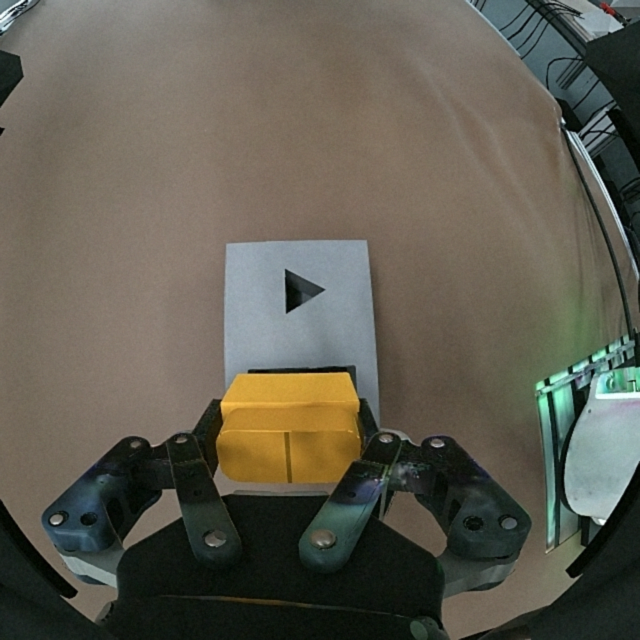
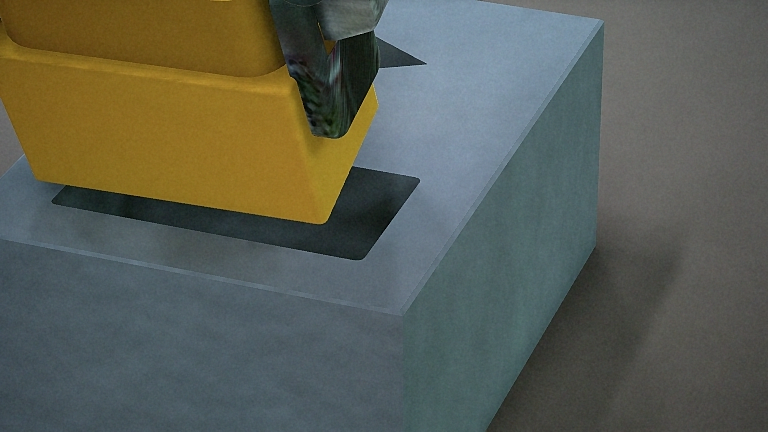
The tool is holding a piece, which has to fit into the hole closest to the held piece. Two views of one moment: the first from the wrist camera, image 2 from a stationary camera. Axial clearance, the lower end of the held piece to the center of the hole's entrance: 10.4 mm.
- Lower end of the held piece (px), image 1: x=293, y=399
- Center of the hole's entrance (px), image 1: x=303, y=395
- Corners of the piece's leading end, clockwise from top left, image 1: x=236, y=373, x=349, y=372, x=348, y=422, x=242, y=423
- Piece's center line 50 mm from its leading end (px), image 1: x=289, y=449
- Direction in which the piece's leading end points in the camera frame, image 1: [-0.04, -0.20, 0.98]
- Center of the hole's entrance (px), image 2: x=237, y=190
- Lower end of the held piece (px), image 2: x=206, y=142
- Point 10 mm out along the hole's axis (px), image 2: x=235, y=145
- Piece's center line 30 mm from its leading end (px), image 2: x=169, y=35
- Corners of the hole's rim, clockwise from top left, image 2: x=122, y=125, x=422, y=178, x=361, y=261, x=48, y=203
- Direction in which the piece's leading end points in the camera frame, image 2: [0.18, 0.64, 0.75]
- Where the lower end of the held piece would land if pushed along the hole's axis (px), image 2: x=208, y=188
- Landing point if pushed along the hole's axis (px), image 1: x=293, y=398
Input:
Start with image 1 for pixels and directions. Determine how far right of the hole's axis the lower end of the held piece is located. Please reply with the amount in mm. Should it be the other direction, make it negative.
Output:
-5.5
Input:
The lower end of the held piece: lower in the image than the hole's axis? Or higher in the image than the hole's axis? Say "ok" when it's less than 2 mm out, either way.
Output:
ok
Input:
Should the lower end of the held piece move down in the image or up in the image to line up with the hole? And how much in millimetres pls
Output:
Up, 1.5 mm
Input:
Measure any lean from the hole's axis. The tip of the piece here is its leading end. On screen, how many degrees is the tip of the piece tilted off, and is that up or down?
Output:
22°, up
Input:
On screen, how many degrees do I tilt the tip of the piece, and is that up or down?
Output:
22°, down
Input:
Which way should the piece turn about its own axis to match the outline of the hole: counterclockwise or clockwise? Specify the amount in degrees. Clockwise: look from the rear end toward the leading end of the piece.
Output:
Counterclockwise, 1 deg
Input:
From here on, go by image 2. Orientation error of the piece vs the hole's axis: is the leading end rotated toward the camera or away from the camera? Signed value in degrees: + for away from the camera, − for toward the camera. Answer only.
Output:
19
